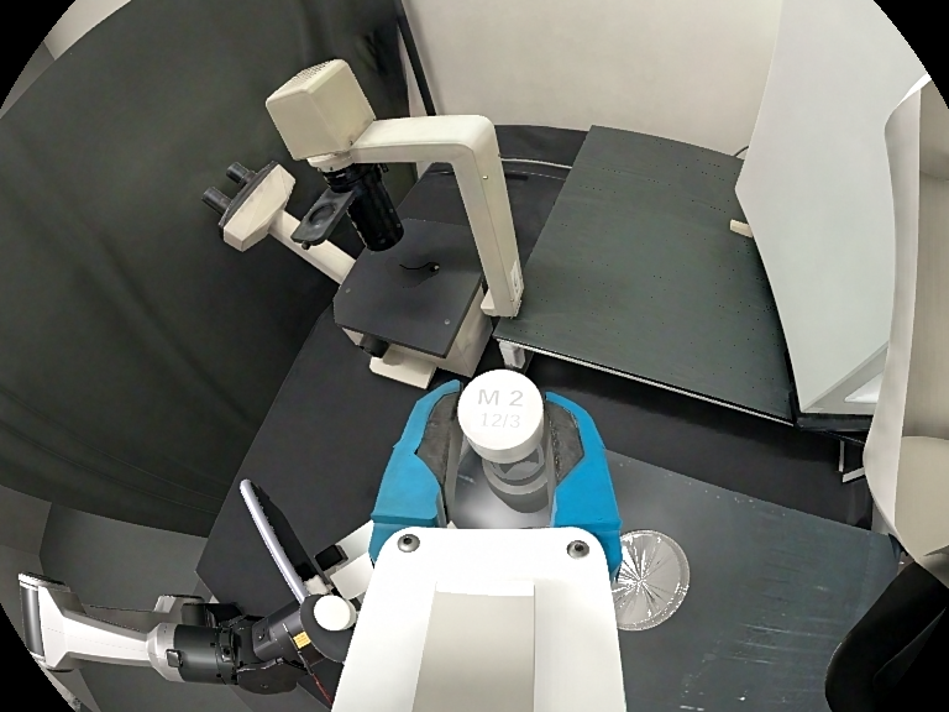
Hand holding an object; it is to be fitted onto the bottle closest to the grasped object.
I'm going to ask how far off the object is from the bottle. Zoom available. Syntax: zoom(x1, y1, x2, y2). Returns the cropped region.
zoom(460, 340, 630, 510)
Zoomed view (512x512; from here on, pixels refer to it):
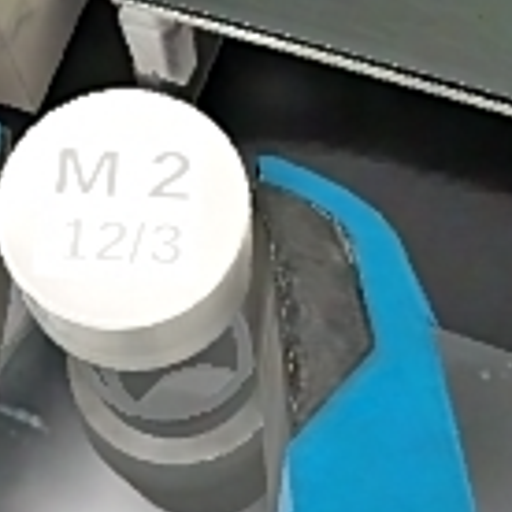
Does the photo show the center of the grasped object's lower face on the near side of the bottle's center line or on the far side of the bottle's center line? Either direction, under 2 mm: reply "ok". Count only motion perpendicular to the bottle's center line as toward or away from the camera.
Far side
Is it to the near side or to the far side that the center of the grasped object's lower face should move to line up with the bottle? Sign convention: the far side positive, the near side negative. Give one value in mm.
-11
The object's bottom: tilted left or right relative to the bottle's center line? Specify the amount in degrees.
1 degree left
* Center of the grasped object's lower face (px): (135, 255)
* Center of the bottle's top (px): (166, 325)
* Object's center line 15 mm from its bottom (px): (127, 228)
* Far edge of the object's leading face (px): (101, 153)
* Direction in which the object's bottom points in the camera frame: [0.17, 0.46, 0.87]
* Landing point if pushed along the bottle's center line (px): (141, 270)
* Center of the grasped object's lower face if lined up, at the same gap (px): (162, 312)
